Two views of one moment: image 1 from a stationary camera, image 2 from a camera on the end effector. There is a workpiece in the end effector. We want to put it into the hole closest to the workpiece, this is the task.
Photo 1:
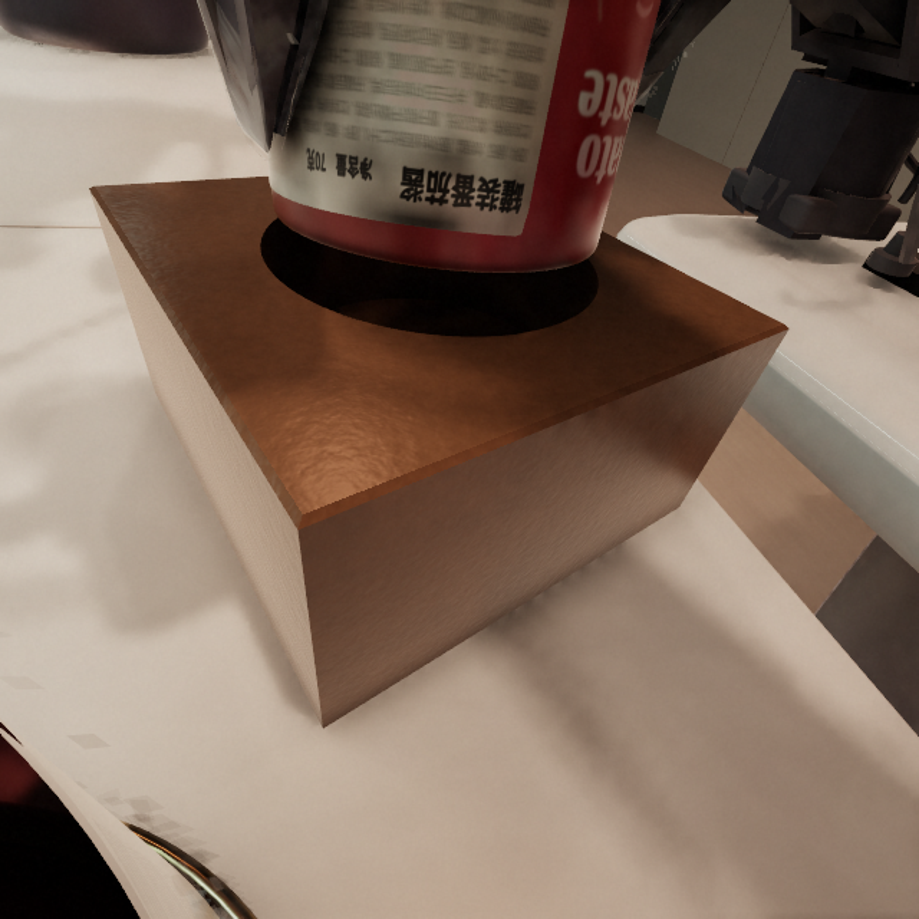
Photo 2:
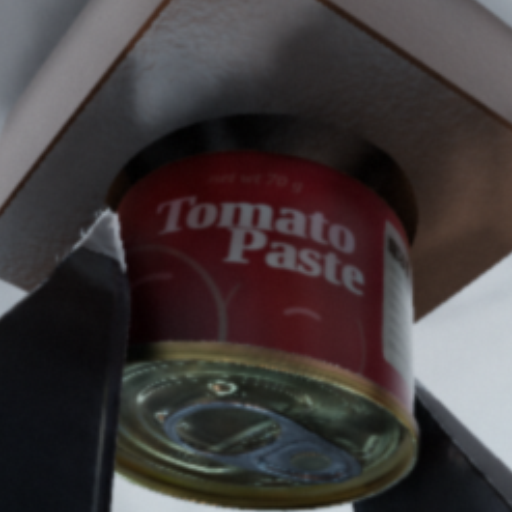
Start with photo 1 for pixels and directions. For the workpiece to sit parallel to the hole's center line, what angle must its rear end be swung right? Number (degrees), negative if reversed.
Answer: +1
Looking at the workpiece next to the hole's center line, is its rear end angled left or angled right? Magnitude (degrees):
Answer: left, 1 degree
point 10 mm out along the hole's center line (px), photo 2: (261, 277)
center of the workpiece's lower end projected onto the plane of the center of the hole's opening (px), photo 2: (259, 233)
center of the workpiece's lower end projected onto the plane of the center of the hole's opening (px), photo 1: (436, 250)
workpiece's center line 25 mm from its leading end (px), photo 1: (456, 35)
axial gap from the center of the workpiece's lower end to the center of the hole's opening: 4.0 mm
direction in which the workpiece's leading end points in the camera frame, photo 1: [-0.12, 0.81, 0.58]
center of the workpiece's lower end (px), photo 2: (260, 250)
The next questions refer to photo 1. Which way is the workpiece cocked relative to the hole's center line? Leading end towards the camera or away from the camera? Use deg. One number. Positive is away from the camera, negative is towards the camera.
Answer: -7
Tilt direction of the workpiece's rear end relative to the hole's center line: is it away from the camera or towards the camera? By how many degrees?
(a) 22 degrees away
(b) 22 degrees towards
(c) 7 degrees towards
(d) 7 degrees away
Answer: d
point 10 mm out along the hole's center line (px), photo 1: (441, 187)
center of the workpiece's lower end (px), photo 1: (439, 226)
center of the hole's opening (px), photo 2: (260, 234)
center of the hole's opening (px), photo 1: (435, 250)
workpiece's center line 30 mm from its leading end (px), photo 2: (240, 401)
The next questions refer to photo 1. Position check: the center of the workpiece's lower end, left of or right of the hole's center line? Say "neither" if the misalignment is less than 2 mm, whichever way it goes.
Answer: neither
